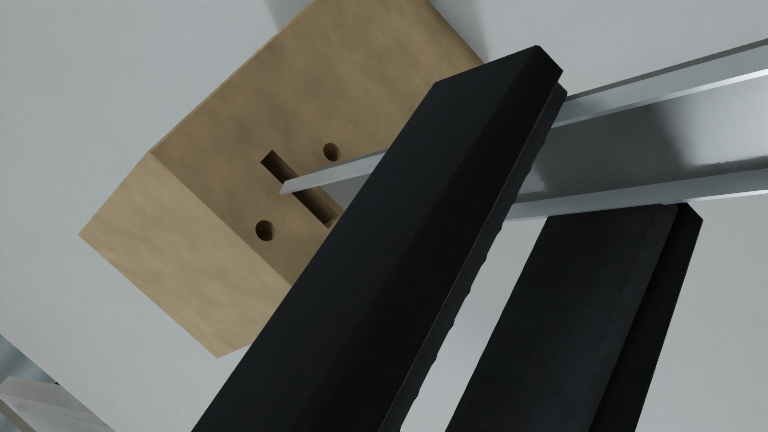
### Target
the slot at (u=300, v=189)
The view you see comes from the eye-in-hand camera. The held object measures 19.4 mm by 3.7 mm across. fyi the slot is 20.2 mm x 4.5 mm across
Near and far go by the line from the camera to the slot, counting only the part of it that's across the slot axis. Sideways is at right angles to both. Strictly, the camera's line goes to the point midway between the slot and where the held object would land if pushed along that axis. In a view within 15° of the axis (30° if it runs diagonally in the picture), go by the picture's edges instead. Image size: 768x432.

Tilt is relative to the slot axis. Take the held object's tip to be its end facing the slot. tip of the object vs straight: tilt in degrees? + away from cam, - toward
+10°

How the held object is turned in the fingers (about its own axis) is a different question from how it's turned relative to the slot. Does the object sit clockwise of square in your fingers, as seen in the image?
No

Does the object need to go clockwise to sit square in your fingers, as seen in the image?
Yes

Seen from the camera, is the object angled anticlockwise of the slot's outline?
Yes

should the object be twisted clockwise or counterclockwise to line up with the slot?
clockwise

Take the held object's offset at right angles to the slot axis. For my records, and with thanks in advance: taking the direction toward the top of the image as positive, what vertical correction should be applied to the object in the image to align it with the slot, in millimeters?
+5.9 mm

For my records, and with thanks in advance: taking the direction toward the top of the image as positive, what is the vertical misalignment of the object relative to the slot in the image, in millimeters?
-5.9 mm

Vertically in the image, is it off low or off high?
Low

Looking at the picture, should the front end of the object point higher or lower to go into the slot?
lower
